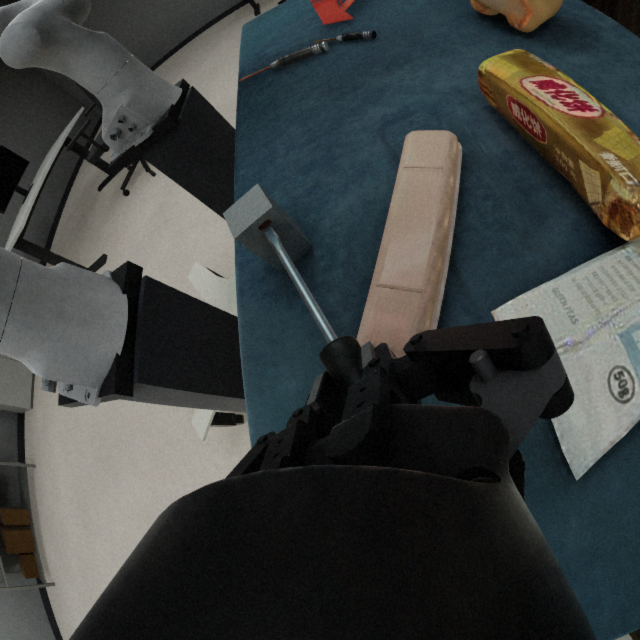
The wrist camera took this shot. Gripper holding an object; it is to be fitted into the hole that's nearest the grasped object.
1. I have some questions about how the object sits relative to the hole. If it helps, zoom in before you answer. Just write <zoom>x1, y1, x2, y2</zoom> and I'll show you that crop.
<zoom>210, 190, 310, 290</zoom>
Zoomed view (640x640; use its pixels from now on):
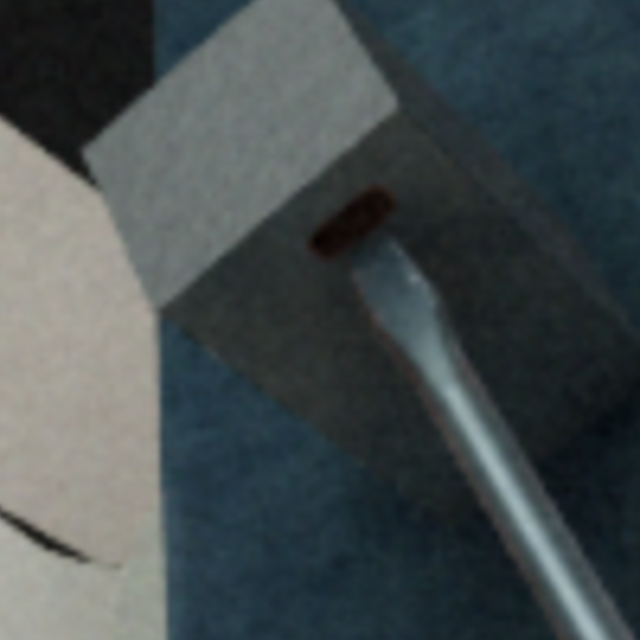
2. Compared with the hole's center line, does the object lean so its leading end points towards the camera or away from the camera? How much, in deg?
away, 1°
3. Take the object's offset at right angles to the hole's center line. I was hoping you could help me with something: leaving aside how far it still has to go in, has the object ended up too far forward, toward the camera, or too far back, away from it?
back
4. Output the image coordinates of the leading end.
(370, 251)
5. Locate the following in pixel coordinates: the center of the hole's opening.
(352, 223)
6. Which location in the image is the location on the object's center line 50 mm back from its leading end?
(554, 559)
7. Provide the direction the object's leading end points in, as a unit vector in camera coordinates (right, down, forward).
[-0.45, -0.76, 0.47]
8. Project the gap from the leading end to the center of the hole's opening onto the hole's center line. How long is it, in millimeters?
3 mm
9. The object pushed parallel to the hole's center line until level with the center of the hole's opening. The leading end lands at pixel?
(361, 236)
